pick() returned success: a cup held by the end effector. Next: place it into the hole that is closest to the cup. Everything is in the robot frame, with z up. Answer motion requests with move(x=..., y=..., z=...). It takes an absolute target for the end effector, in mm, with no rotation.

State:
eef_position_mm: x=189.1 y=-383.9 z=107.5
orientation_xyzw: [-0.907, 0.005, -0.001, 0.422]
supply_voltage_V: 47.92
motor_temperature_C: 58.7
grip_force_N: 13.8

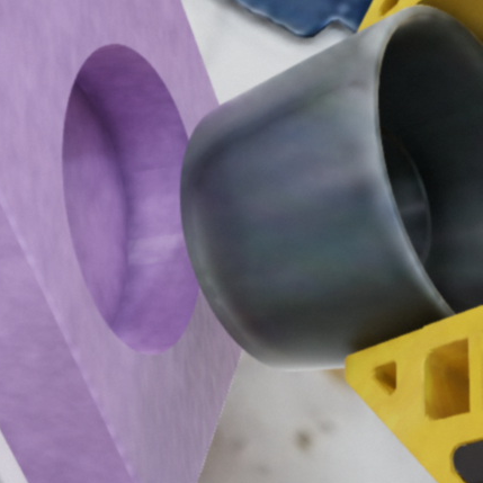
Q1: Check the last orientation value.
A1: [-0.907, 0.005, -0.001, 0.422]
